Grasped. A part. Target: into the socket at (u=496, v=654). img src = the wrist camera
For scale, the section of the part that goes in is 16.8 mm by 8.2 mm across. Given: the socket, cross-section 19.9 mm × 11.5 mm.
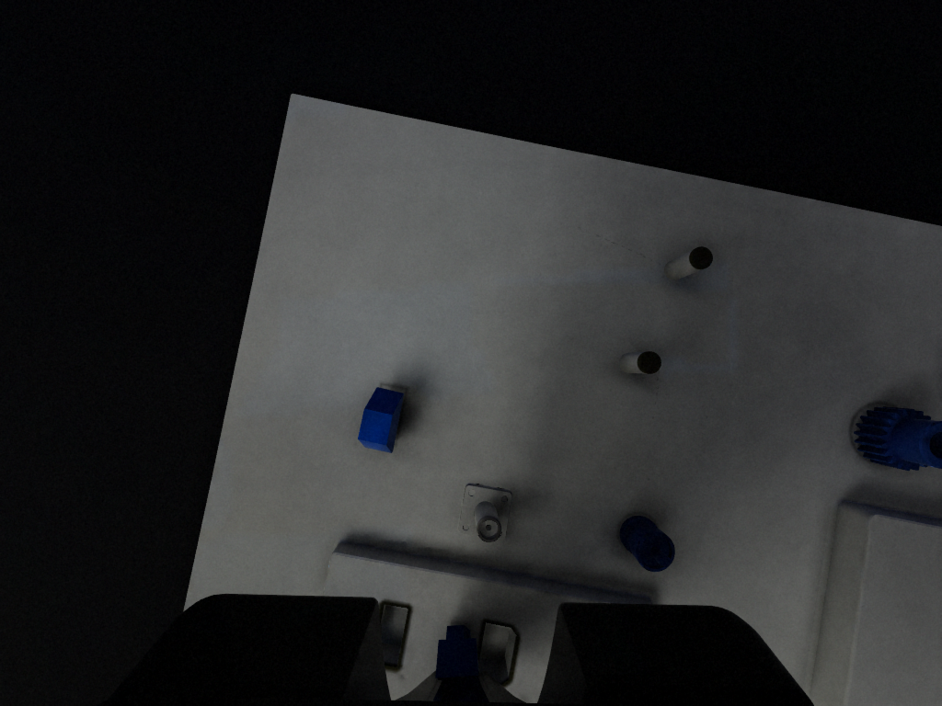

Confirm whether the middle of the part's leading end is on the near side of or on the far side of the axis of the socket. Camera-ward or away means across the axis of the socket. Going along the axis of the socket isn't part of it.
near side
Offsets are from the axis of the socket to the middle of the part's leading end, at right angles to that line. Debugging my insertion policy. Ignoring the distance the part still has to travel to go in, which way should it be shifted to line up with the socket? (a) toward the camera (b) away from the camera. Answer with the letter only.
b
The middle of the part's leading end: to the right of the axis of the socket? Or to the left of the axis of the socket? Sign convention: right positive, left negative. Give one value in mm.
-12.6
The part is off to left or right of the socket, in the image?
Left
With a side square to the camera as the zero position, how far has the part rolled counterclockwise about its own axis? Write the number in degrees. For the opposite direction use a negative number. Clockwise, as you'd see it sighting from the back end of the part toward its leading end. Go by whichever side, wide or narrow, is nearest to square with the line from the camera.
4
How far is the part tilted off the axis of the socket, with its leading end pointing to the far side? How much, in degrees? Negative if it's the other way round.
-1
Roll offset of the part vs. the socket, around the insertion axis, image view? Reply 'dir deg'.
ccw 14
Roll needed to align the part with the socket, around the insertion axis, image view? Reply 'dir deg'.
cw 14
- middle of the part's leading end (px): (459, 649)
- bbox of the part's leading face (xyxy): [447, 624, 472, 675]
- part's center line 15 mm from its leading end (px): (459, 684)
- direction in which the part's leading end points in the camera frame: [-0.02, 0.02, 1.00]
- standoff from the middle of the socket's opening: 1.8 mm
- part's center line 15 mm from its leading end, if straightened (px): (459, 683)
